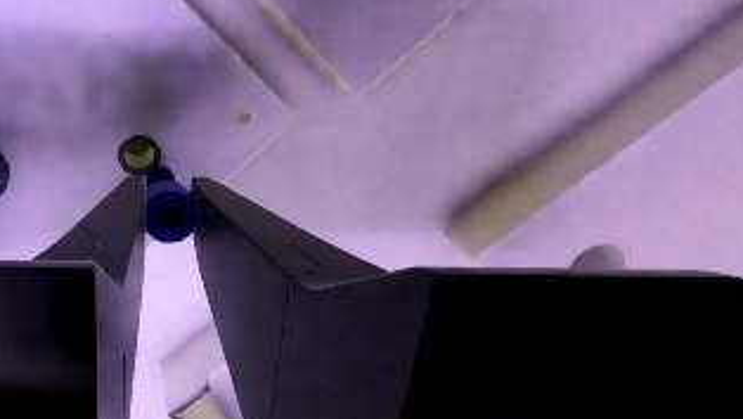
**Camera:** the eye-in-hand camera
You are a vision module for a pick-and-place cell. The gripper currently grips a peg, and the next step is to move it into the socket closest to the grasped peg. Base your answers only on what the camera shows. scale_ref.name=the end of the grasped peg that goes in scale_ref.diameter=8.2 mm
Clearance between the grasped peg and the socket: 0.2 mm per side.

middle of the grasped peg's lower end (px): (159, 178)
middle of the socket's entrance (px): (139, 155)
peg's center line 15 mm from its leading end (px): (164, 196)
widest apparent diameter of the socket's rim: 30 px
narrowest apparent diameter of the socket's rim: 27 px
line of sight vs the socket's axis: 25 degrees
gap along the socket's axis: 1.4 mm
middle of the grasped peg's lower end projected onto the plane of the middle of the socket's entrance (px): (159, 176)
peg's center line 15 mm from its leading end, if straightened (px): (166, 205)

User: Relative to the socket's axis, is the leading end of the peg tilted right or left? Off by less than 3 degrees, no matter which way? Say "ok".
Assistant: ok

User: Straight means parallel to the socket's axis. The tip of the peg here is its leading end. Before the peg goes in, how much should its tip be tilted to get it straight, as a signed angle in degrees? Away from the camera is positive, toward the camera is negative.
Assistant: -9°

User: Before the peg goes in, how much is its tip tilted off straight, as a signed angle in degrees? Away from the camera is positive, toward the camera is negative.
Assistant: +9°

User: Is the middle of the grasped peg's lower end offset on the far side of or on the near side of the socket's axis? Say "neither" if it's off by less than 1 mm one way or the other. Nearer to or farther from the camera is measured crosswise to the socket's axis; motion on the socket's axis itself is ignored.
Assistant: far side
